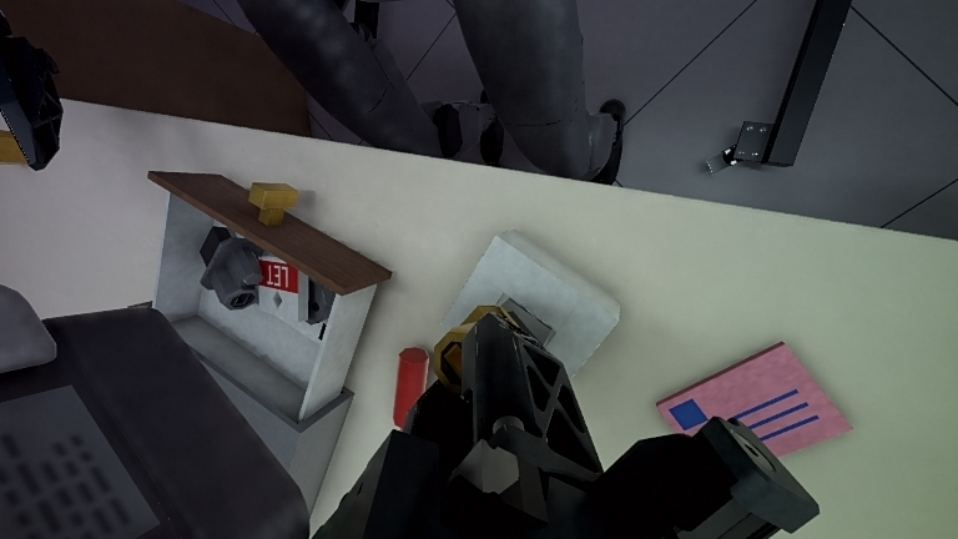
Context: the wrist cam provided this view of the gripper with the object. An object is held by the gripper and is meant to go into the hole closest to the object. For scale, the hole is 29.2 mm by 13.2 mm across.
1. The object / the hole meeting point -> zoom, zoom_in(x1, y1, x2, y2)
zoom_in(410, 210, 650, 450)
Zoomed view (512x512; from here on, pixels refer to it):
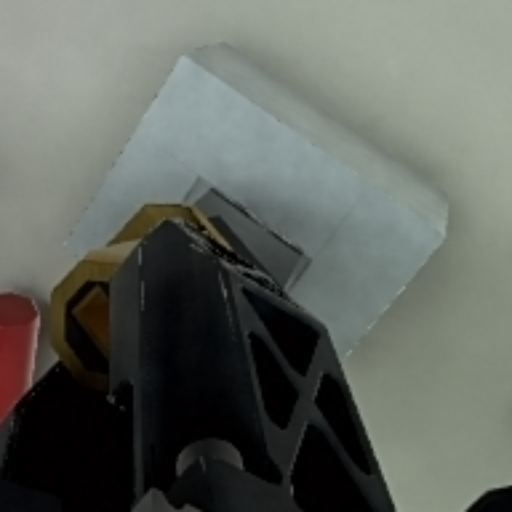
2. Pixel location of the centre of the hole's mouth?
(237, 241)
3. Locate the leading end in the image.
(242, 272)
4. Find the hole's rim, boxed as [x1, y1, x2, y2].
[166, 177, 312, 306]
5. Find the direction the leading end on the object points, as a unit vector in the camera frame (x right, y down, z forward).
[0.47, 0.01, 0.88]
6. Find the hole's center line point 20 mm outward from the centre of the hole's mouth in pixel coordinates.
(213, 273)
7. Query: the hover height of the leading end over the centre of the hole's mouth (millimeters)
5.9 mm
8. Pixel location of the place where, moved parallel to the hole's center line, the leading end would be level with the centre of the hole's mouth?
(248, 263)
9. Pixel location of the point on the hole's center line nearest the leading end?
(231, 250)
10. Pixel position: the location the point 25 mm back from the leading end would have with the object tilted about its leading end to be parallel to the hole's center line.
(210, 319)
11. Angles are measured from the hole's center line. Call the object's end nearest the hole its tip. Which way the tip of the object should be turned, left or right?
It should be turned to the left.
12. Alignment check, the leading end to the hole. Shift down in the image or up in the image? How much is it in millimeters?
up, 4.8 mm
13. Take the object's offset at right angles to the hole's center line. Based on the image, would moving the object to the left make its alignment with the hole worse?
No
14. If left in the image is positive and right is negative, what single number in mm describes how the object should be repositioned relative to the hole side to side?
+2.6 mm
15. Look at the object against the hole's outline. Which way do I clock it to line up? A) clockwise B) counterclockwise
B
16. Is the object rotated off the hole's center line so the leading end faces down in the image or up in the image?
down
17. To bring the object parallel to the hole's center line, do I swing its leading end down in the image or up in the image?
up
